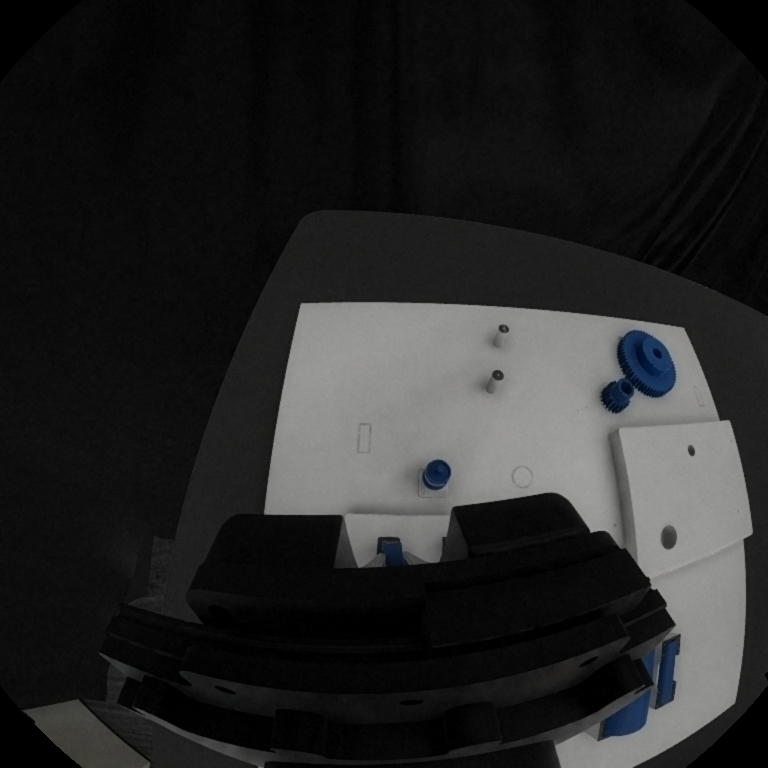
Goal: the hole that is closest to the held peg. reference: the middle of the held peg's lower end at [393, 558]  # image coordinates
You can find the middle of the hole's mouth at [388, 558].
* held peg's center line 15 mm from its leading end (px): [394, 565]
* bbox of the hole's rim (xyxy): [380, 541, 395, 576]
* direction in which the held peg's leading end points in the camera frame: [0.00, 0.25, 0.97]
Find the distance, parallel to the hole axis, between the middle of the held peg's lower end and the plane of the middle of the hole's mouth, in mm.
Hard to tell from nearly end-on: probably 0 to 18 mm. A side view would settle it.
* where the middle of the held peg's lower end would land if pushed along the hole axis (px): [393, 557]
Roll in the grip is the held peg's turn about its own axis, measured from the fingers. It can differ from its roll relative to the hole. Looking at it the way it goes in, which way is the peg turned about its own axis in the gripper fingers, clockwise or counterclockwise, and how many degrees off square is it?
3° counterclockwise
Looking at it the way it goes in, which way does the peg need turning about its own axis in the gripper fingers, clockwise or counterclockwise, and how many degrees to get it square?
3° clockwise
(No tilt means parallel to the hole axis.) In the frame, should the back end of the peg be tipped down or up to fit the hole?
up
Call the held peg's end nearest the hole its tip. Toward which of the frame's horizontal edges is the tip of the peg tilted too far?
Toward the top edge
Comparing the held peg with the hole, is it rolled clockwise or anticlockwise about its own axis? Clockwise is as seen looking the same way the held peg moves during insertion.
anticlockwise
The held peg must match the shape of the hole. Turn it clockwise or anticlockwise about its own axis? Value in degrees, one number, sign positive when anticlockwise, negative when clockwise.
-8
